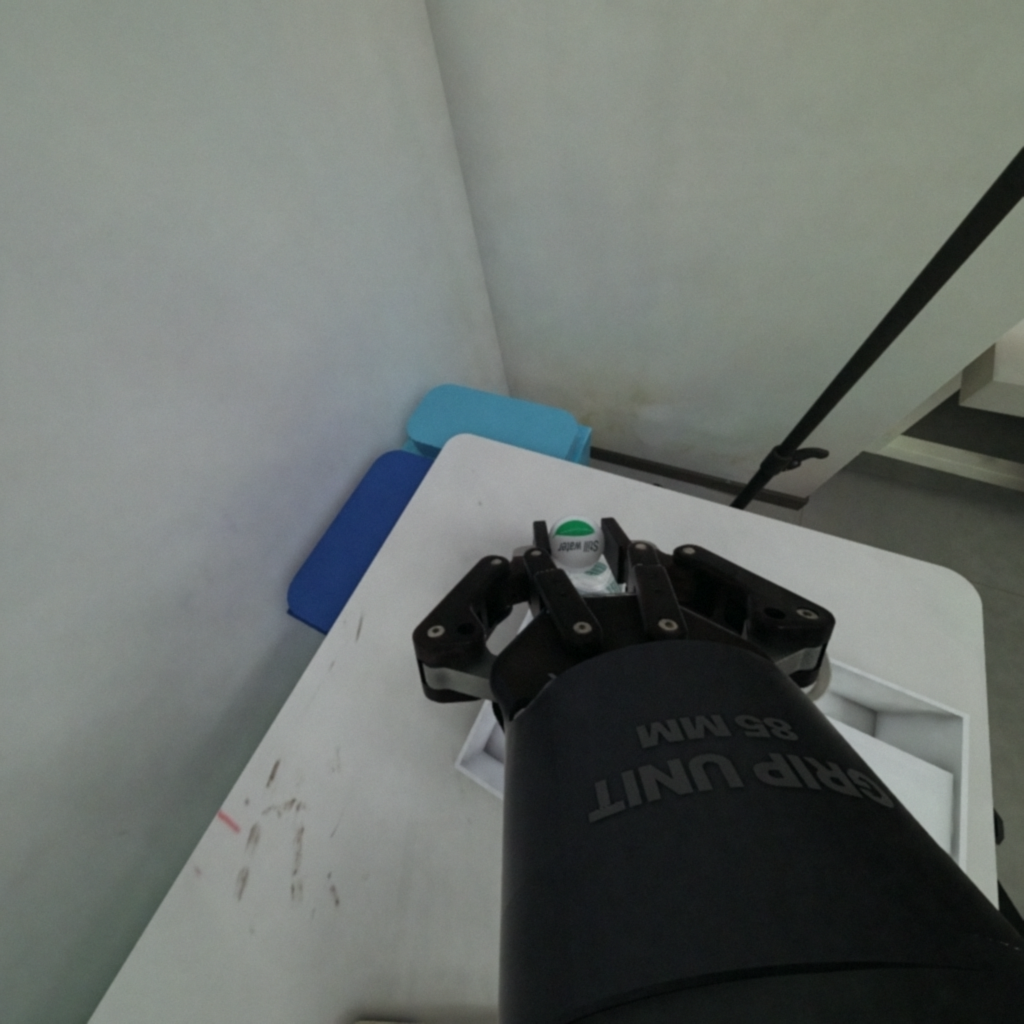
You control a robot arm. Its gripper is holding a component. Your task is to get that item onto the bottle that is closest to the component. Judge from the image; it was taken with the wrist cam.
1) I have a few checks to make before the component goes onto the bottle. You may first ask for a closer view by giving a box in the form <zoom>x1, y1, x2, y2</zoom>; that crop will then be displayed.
<zoom>530, 470, 670, 610</zoom>
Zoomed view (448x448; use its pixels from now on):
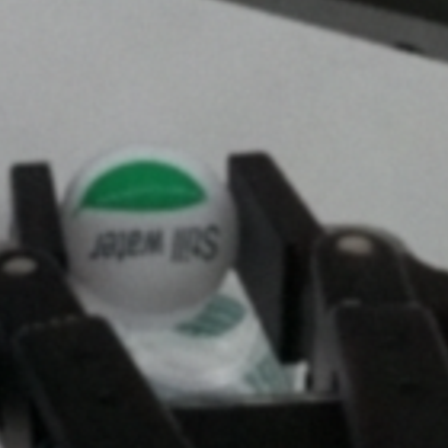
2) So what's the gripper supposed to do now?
Swing the component's rear end 7 degrees left and 6 degrees farther from the camera, pivoting on its bottom. Move the component 11.0 mm right and 4.2 mm closer to the camera. Then push it straight on.
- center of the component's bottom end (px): (139, 245)
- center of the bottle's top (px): (196, 281)
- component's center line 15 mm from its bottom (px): (148, 225)
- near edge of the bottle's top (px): (192, 348)
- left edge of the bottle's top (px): (127, 275)
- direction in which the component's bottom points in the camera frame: [0.05, 0.33, 0.94]
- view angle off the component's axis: 15 degrees
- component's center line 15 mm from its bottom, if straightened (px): (139, 215)
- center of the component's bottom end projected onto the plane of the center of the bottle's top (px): (138, 254)
